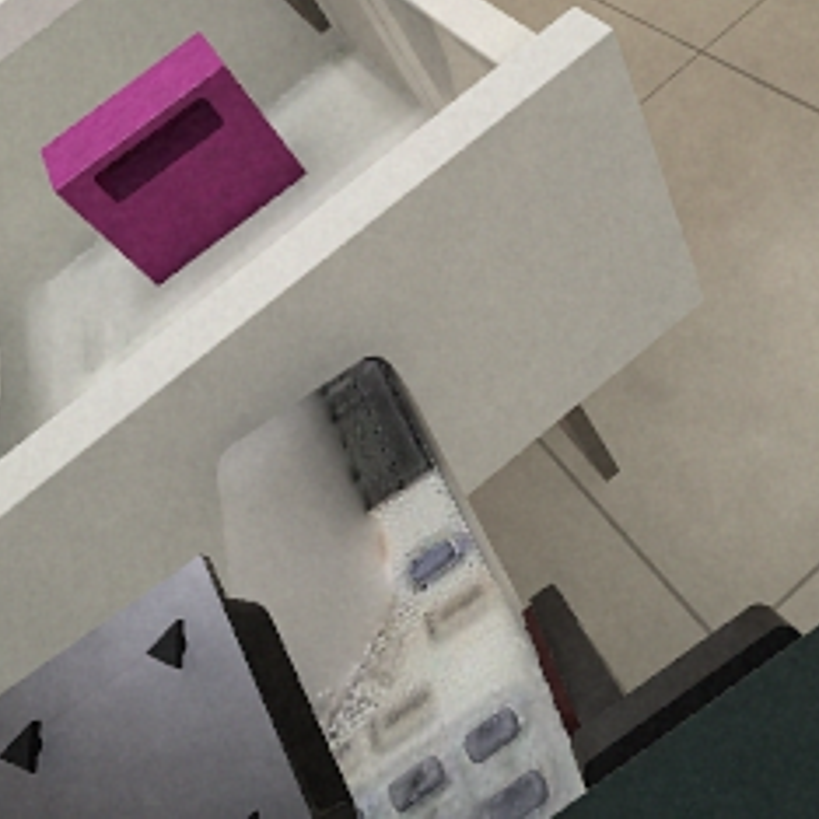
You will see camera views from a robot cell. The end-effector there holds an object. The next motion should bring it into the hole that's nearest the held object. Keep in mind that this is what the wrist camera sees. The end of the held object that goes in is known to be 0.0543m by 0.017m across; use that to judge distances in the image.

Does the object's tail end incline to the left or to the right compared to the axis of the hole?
Left
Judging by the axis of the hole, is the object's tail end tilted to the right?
No
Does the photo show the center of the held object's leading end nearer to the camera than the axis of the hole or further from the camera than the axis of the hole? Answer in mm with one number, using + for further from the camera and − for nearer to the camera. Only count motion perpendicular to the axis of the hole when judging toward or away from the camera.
-9
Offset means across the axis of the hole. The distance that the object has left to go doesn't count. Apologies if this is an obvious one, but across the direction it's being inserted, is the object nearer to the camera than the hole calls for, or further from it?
nearer
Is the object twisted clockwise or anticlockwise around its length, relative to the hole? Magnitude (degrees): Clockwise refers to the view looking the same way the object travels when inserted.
2° clockwise
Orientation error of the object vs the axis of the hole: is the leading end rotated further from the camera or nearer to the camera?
Further
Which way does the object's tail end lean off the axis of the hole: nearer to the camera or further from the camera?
Nearer
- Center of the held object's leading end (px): (310, 418)
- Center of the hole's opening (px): (159, 150)
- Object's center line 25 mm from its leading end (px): (329, 480)
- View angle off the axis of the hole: 36°
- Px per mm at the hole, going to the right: 2.5
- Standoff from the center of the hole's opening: 155 mm
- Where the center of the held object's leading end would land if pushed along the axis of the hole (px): (157, 130)
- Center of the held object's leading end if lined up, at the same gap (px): (311, 441)
